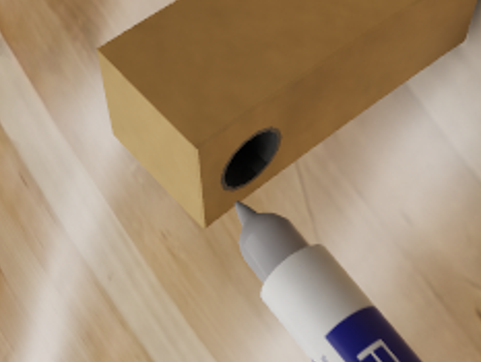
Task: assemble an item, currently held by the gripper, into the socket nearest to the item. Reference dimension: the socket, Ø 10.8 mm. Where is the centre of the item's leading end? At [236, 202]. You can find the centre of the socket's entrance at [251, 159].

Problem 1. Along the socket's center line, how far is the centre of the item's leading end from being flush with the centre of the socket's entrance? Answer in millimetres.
3 mm
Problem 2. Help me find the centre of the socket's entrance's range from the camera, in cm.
13.9 cm
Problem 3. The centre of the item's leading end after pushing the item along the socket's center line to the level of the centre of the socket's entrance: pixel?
[223, 190]
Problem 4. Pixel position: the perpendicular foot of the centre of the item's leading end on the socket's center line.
[264, 172]
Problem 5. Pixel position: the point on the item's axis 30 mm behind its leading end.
[358, 352]
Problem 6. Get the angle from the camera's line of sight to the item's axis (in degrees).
61°
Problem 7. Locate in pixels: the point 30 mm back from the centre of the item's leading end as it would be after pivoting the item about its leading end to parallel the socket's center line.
[378, 338]
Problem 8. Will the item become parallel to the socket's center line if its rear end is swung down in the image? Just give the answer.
No
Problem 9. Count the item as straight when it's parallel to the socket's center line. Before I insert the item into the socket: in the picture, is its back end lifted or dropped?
Dropped
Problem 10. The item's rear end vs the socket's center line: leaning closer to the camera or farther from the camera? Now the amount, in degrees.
Closer, 4°
